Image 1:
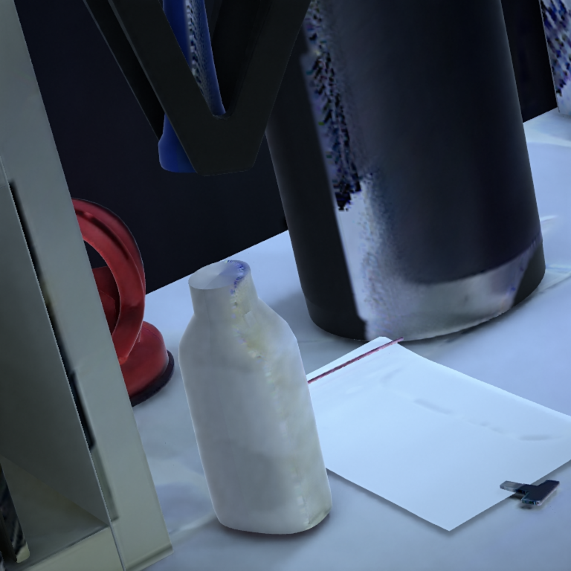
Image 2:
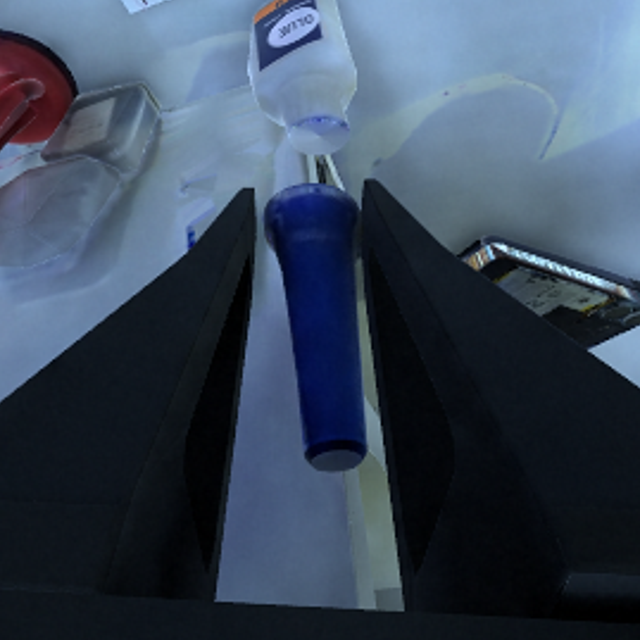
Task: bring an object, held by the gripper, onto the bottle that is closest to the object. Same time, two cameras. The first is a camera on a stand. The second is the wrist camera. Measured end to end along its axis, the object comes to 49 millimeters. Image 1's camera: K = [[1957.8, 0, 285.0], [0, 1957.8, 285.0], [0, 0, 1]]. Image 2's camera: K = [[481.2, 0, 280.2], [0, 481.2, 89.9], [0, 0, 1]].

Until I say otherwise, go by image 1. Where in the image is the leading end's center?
[201, 159]

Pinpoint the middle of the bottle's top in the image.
[219, 273]

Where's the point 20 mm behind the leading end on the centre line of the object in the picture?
[190, 85]

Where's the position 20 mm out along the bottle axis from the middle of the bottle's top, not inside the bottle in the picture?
[201, 204]

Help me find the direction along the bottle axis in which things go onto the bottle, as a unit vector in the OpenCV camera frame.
[0.22, 0.90, 0.37]

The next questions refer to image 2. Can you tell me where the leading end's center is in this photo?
[311, 214]

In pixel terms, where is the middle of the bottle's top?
[319, 135]

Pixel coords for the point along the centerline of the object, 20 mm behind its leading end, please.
[319, 291]

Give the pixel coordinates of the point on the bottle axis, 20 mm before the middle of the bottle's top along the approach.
[327, 190]

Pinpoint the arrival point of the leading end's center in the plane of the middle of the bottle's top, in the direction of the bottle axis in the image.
[301, 126]

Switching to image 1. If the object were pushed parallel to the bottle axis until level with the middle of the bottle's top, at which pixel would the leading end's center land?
[228, 263]

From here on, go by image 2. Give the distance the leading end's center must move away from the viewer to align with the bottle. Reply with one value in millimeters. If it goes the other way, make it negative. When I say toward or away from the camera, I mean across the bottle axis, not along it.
4.4

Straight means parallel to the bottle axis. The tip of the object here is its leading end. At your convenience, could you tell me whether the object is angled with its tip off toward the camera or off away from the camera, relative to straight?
Away

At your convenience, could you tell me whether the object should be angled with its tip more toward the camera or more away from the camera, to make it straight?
Toward

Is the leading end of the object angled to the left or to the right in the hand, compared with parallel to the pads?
Left
